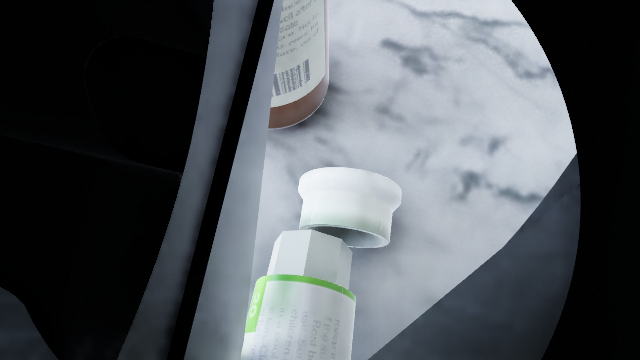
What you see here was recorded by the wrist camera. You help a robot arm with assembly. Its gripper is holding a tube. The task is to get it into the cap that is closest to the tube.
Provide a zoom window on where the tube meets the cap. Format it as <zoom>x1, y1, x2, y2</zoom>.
<zoom>210, 130, 430, 350</zoom>
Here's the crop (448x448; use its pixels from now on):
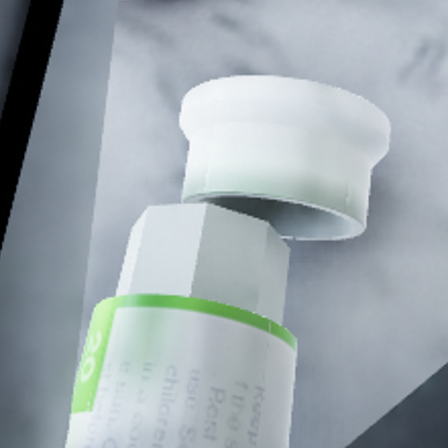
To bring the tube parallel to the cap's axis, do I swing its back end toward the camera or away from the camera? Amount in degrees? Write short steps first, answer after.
If it were straight, the tube would be seen about 80° from end-on
It's seen about 67° from end-on
Its back end leans 80 - 67 = 13° toward the camera, so its leading end points away from the camera
Final answer: away, 13 degrees
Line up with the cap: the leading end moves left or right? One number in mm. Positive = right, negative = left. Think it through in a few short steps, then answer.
Leading end at (210, 237), cap at (271, 218)
Gap along the axis ≈ 5.0 mm
Pushed straight in, it lands at (215, 205)
Its miss has a component of 57.6 px left
Scale that way ≈ 6.48 px/mm
Offset = 57.6 / 6.48 = 8.9 mm
Final answer: +8.9
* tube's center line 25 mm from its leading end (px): (179, 414)
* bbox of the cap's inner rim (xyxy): [192, 196, 353, 237]
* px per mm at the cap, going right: 6.4
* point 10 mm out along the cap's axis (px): (263, 283)
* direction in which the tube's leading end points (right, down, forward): [0.15, -0.82, 0.55]
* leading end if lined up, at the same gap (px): (267, 250)
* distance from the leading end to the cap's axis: 9.4 mm
